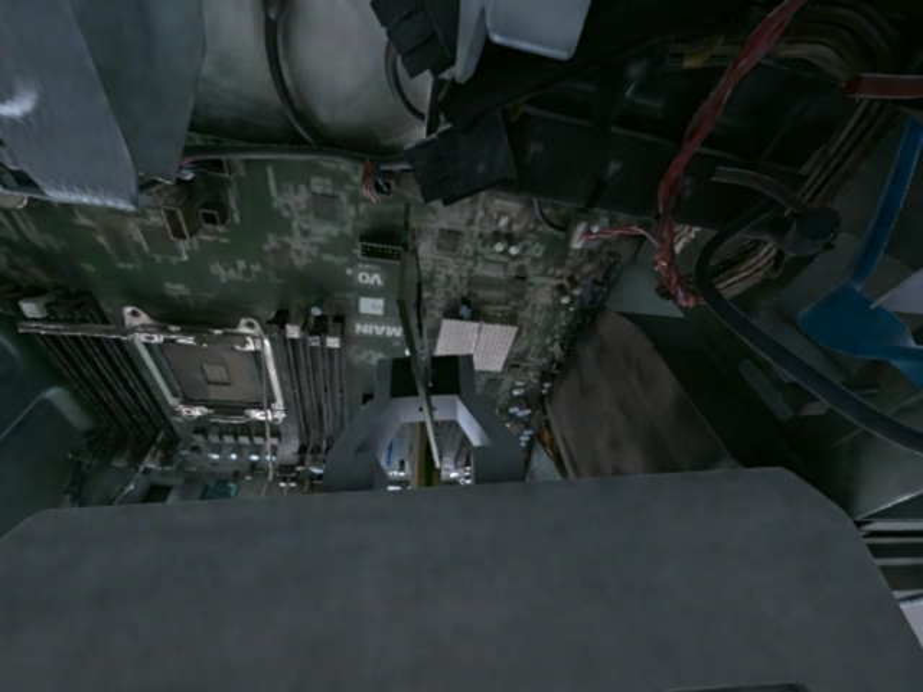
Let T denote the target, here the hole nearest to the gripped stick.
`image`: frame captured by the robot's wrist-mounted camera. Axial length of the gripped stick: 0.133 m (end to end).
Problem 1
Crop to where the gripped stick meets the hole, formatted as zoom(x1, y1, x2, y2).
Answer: zoom(250, 240, 630, 620)
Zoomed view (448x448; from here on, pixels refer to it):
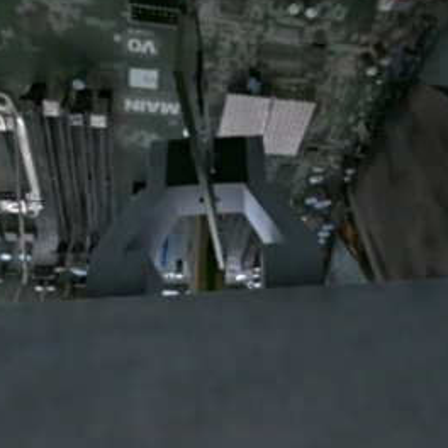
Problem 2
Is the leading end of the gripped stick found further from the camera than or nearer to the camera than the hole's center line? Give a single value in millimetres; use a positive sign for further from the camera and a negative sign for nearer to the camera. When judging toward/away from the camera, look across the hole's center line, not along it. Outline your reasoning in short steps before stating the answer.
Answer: Leading end at (222, 234), hole at (211, 264)
Gap along the axis ≈ 33.3 mm
Pushed straight in, it lands at (212, 269)
Its miss has a component of 4.8 px nearer to the camera
Scale that way ≈ 1.84 px/mm
Offset = 4.8 / 1.84 = 2.6 mm
=> -2.6
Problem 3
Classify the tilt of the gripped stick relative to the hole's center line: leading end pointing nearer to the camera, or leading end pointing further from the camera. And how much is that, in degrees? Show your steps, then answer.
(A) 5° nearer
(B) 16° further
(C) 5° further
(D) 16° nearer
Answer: Leading end at (222, 234)
50 mm back along its center line: (214, 188)
If it were straight, that would be at (243, 160)
The difference has a component of 29.9 px nearer to the camera
At about 2.12 px/mm, that's 29.9 / 2.12 = 14.1 mm
Its back end leans asin(14.1 / 50) = 16° that way, so its leading end points further from the camera
=> B
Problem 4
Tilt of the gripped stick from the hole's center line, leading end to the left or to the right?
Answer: right
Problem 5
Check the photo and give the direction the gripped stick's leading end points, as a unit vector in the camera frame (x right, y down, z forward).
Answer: [0.01, 0.53, 0.85]
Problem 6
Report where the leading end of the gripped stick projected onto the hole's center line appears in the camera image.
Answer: (221, 228)
